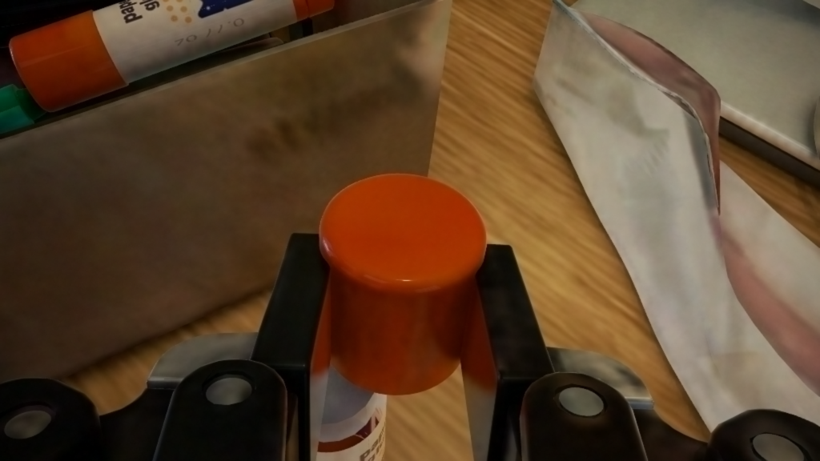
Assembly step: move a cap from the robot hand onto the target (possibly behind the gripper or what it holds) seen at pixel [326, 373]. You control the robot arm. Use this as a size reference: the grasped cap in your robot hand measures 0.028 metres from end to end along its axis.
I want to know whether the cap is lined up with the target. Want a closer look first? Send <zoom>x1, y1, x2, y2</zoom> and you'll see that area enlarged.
<zoom>180, 81, 560, 461</zoom>
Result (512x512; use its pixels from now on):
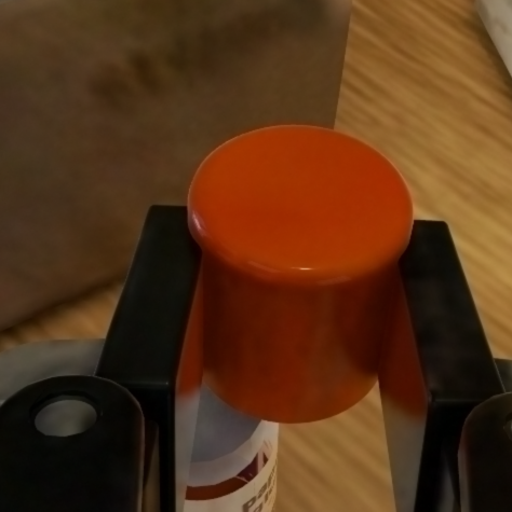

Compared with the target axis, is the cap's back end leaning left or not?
no

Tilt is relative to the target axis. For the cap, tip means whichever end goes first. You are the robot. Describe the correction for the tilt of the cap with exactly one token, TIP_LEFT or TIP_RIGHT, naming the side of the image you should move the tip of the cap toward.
TIP_RIGHT

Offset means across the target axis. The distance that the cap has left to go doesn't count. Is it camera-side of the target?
Yes.

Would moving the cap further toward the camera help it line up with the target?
No

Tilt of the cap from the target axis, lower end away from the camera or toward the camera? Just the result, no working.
toward

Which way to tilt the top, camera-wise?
Toward the camera.

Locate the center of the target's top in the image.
(197, 394)

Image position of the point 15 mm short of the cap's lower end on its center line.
(296, 266)

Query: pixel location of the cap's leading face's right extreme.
(385, 338)

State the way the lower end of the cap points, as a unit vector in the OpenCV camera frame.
[-0.08, 0.71, 0.70]

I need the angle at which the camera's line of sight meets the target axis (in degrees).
23.6 deg

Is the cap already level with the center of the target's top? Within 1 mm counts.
no

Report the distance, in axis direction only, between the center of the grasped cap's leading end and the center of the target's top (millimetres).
20 mm

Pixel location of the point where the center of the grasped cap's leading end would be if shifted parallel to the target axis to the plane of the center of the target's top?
(284, 399)

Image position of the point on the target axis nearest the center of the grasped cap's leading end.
(189, 333)
